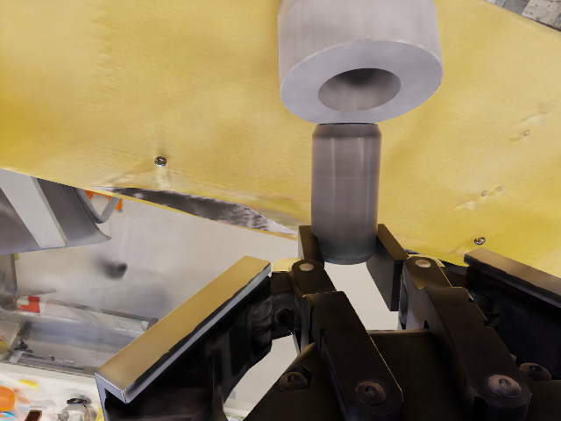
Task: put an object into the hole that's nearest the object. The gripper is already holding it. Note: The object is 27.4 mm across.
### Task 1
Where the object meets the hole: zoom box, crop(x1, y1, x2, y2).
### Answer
crop(190, 20, 470, 300)
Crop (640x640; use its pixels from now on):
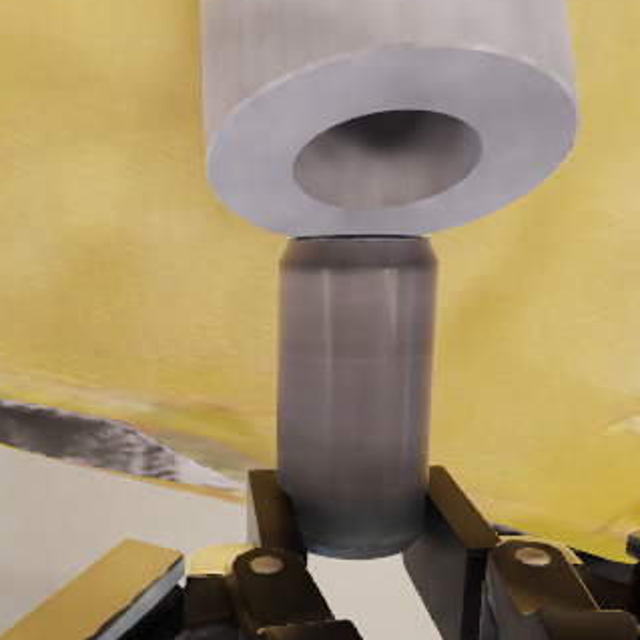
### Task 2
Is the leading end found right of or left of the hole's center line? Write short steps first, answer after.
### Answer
Leading end at [357, 237], hole at [385, 164]
Gap along the axis ≈ 13.0 mm
Pushed straight in, it lands at [353, 168]
Its miss has a component of 32.7 px left
Scale that way ≈ 5.92 px/mm
Offset = 32.7 / 5.92 = 5.5 mm
Answer: left
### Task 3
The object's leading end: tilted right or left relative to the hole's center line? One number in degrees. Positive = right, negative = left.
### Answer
+6
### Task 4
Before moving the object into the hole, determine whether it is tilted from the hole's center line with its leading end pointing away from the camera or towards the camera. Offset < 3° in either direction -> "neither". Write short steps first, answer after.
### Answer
If it were straight, the object would be seen about 65° from end-on
It's seen about 93° from end-on
Its back end leans 93 - 65 = 28° away from the camera, so its leading end points towards the camera
Answer: towards
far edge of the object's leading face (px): [362, 234]
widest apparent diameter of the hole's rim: 192 px
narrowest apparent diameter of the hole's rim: 96 px
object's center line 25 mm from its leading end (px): [353, 381]
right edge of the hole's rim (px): [482, 152]
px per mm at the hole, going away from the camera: 3.0
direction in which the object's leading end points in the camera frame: [-0.02, -0.96, -0.27]
